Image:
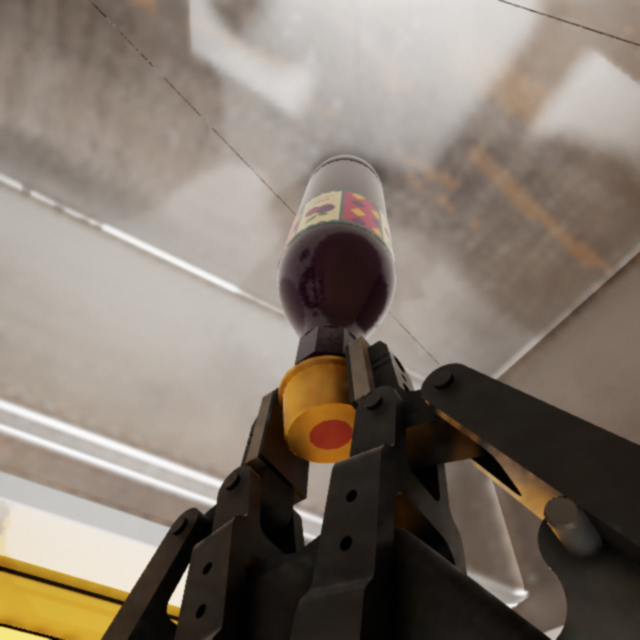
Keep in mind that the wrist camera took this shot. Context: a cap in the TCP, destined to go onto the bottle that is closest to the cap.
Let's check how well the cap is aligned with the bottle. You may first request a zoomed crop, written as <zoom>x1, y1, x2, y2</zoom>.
<zoom>250, 300, 390, 440</zoom>
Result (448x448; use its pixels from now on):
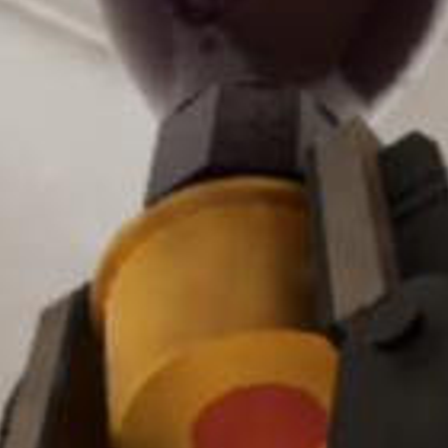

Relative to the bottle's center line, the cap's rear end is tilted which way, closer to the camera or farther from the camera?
Closer

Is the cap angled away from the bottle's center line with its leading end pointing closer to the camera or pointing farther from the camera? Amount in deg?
2° farther

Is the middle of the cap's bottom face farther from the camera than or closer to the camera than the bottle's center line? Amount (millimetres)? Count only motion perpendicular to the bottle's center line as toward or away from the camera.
0.2 mm farther

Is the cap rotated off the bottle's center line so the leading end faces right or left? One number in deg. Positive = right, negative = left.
-11

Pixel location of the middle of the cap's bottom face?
(237, 292)

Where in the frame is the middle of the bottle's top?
(245, 248)

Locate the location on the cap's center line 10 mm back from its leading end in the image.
(248, 358)

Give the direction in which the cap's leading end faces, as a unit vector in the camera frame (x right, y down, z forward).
[-0.10, -0.55, 0.83]

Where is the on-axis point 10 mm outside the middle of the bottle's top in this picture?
(239, 310)

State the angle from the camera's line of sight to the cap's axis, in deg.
44

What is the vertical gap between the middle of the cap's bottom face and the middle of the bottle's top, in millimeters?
7.1

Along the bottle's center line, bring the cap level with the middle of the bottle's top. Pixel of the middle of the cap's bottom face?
(242, 249)
